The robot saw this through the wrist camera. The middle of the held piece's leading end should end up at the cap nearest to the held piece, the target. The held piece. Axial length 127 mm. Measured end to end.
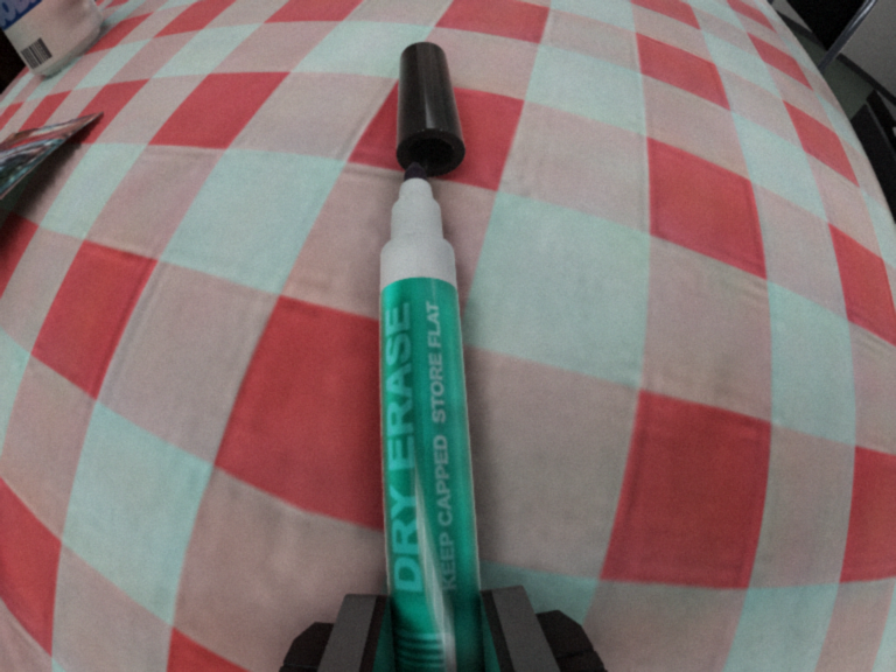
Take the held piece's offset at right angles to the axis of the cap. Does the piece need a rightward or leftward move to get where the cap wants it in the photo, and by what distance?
Rightward, 4 mm
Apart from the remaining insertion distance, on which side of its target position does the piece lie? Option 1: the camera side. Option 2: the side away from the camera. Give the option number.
2
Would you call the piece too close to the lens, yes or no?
No
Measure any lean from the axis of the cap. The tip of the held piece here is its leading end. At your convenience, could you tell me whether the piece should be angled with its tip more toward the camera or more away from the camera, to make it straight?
Toward
